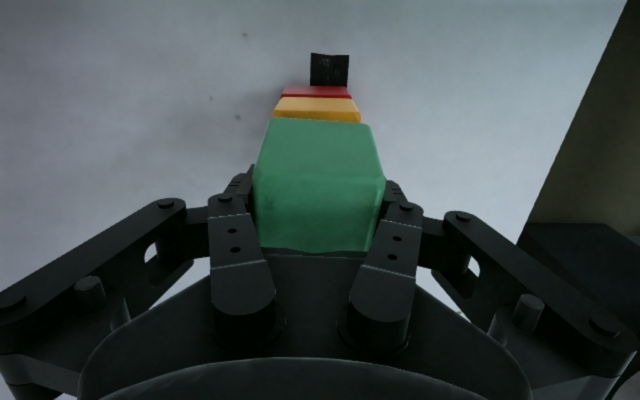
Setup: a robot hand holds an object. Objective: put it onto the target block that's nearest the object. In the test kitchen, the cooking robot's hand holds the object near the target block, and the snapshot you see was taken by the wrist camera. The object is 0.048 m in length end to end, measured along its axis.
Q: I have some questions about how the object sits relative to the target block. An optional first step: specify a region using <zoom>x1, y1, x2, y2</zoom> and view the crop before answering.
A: <zoom>210, 70, 420, 280</zoom>
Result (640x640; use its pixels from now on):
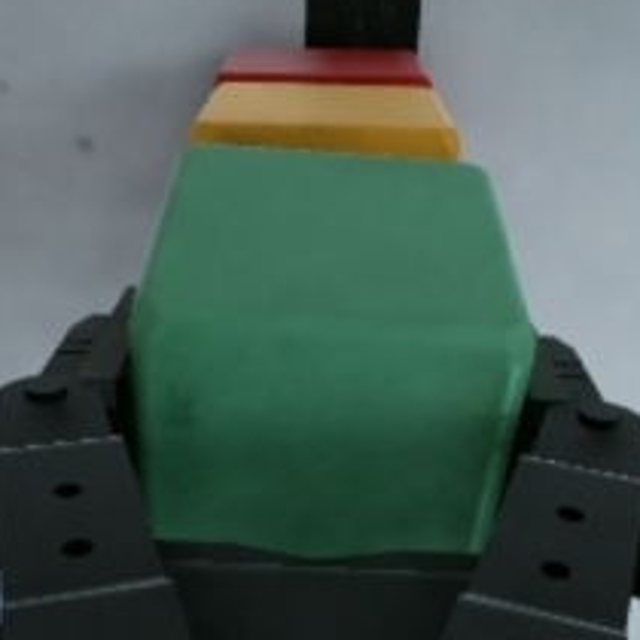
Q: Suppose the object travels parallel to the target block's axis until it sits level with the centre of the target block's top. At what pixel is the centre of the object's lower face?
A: [326, 249]
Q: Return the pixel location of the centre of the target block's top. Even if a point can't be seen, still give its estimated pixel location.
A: [322, 259]
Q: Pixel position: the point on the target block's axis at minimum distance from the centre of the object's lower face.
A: [321, 293]
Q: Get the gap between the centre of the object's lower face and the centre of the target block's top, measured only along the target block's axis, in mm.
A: 17.6
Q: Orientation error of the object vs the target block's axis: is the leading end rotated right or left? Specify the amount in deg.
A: 0°
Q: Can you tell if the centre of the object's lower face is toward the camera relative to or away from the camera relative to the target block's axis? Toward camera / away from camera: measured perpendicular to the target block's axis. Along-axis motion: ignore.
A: Toward
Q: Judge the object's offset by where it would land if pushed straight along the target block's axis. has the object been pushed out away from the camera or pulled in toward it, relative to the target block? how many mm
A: pulled in toward the camera, 2.0 mm
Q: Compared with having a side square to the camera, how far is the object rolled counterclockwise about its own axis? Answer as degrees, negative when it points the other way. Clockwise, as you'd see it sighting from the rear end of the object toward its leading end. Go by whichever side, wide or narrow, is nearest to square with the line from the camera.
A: -3
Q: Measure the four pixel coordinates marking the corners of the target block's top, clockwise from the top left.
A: [189, 125], [461, 133], [440, 378], [198, 372]
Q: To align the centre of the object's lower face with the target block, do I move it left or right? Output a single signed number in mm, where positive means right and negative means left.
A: -0.6
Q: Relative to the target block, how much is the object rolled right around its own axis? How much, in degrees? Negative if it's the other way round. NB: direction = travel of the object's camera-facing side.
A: 3
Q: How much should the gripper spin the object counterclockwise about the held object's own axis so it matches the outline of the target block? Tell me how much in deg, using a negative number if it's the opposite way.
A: 3
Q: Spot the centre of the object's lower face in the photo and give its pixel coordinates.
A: [325, 282]
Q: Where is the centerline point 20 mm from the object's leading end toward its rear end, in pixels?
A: [324, 353]
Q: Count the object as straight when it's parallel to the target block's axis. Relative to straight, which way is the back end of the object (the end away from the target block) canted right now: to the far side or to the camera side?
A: Far side
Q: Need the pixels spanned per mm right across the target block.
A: 5.4
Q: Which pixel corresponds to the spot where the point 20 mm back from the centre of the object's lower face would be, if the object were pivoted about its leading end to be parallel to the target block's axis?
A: [325, 328]
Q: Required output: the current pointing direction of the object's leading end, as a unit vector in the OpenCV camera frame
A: [0.00, -0.62, 0.78]
